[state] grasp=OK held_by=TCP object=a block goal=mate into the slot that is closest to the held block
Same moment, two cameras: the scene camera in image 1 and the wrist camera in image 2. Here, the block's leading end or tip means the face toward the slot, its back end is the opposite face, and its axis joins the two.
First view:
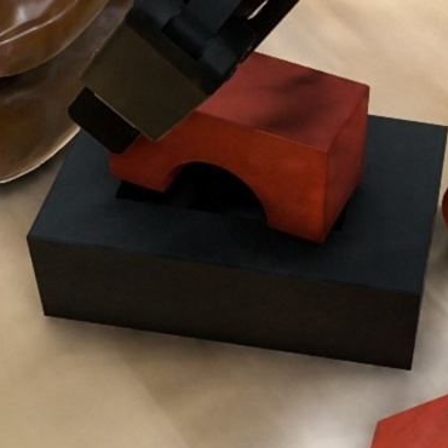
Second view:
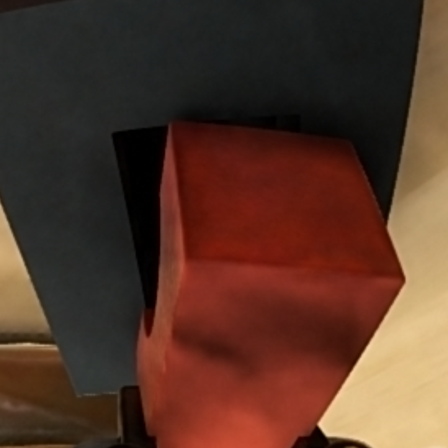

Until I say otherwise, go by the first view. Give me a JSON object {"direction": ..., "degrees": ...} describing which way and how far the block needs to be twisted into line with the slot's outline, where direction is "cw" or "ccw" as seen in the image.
{"direction": "ccw", "degrees": 12}
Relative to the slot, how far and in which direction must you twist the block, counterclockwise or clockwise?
Twist it 12° counterclockwise.
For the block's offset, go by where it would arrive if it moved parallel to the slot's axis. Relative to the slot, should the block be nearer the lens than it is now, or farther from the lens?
Farther
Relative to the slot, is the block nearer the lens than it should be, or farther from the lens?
Nearer
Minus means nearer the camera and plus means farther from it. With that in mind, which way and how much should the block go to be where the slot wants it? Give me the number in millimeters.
+2.8 mm
